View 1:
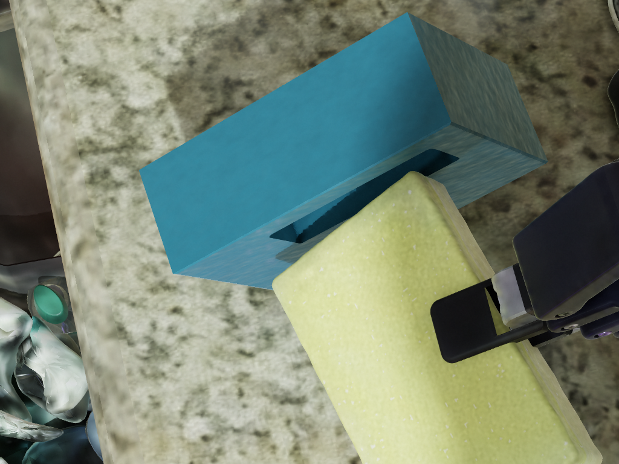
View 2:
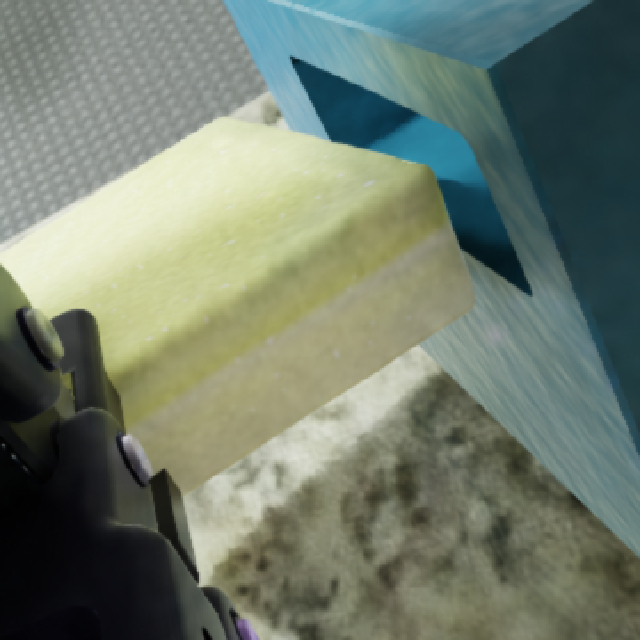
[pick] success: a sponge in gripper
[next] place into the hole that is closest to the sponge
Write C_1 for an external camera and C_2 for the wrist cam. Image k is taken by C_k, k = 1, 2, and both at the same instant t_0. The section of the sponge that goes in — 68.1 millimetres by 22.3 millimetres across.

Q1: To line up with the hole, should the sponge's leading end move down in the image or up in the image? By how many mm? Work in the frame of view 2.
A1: Up, 0.3 mm
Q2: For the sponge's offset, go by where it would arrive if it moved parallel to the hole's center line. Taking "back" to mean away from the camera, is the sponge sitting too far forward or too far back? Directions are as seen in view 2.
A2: too far back
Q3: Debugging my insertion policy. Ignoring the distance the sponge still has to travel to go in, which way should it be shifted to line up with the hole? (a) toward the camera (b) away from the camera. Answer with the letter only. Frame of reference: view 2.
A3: a
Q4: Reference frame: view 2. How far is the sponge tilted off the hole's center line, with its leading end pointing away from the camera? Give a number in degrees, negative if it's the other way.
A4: 11.5
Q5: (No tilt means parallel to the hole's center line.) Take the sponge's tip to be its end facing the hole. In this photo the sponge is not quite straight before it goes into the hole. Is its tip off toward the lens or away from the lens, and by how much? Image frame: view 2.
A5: Away from the lens, 11.5°
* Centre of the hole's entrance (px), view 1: [362, 197]
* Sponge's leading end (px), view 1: [353, 229]
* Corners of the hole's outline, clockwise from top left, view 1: [266, 236], [431, 147], [460, 158], [300, 244]
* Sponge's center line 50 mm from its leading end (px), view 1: [417, 346]
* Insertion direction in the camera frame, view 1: [-0.32, -0.89, 0.31]
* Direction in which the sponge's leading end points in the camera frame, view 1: [-0.42, -0.79, 0.45]
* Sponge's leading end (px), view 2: [336, 190]
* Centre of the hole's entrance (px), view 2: [389, 154]
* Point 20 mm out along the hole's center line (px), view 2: [272, 229]
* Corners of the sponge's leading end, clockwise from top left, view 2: [227, 109], [439, 158], [486, 302], [271, 211]
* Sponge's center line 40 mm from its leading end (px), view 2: [124, 323]
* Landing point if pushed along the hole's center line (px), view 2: [377, 164]
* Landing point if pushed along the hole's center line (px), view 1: [346, 211]
